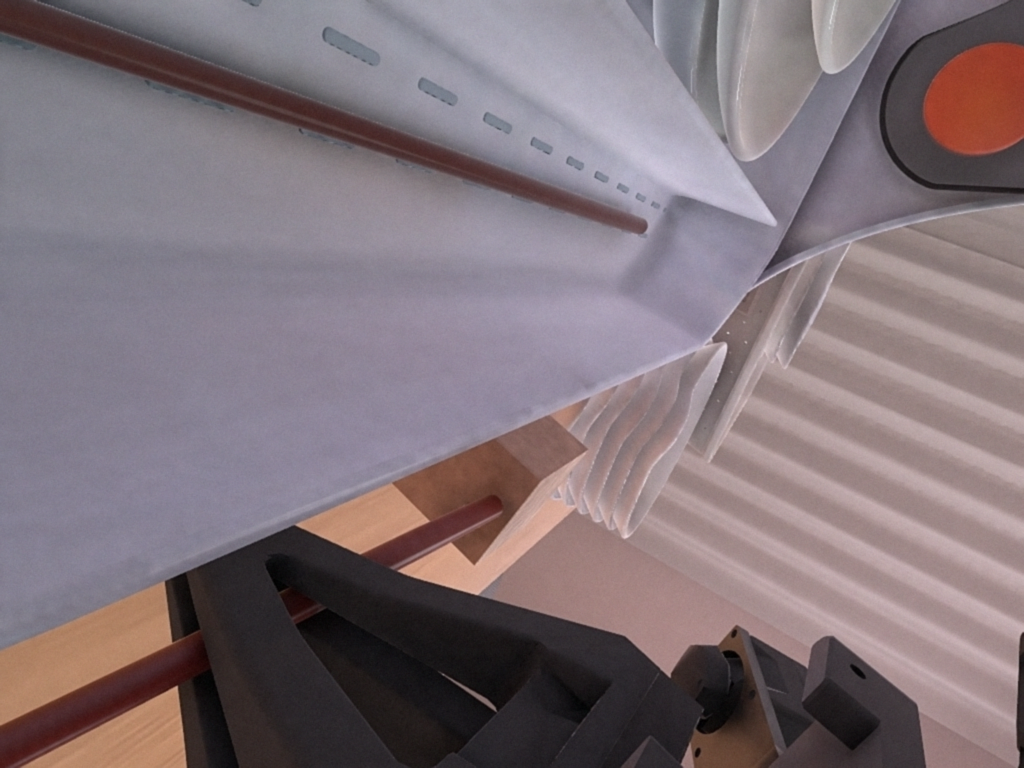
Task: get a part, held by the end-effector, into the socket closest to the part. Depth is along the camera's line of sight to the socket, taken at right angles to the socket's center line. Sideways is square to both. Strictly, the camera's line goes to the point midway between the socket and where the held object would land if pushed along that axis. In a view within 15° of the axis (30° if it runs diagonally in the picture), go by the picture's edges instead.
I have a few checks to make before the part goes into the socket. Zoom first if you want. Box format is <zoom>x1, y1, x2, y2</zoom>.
<zoom>430, 430, 570, 570</zoom>
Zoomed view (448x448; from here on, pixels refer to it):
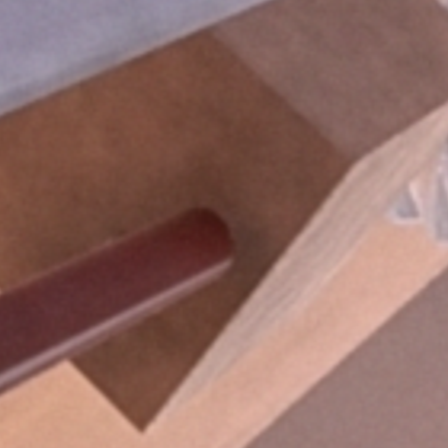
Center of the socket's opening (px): (136, 272)
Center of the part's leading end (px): (200, 243)
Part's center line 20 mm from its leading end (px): (76, 305)
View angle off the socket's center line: 34 degrees
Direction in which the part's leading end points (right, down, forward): [0.46, -0.08, 0.89]
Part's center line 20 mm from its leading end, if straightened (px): (82, 318)
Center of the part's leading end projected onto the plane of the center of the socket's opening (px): (213, 235)

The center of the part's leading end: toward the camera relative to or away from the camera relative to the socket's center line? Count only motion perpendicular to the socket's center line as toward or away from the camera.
Toward

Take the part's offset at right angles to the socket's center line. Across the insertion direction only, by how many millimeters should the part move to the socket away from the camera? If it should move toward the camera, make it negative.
+8.9 mm

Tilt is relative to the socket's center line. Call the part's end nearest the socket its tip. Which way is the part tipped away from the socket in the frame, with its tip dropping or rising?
dropping

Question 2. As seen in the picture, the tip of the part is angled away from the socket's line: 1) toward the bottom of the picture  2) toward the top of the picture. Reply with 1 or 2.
1
